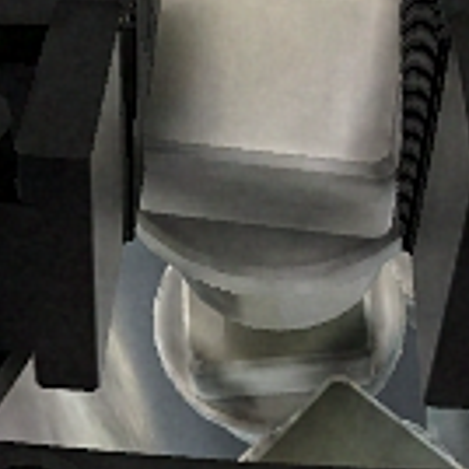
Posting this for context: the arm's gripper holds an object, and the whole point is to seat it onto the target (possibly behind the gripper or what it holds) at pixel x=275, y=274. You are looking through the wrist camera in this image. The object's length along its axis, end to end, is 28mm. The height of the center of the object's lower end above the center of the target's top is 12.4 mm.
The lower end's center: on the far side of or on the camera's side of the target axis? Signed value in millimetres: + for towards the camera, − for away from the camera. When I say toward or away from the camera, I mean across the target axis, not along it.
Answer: +2.2
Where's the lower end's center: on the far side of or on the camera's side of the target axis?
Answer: Camera's side
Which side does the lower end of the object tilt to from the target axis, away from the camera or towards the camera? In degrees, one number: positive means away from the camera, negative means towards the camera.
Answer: 0
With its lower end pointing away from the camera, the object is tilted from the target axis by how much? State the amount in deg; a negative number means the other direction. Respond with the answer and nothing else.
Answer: 0
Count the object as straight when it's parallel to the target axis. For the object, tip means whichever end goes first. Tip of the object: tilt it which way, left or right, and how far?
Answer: 2° to the right
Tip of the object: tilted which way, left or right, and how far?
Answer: 2° to the left
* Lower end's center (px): [280, 235]
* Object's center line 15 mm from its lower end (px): [278, 146]
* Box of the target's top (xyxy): [180, 186, 377, 367]
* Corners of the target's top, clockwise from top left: [180, 202], [357, 186], [377, 351], [186, 367]
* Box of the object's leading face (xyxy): [172, 142, 390, 335]
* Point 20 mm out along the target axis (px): [264, 171]
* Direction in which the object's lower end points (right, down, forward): [0.07, 0.57, 0.82]
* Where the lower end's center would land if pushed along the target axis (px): [286, 294]
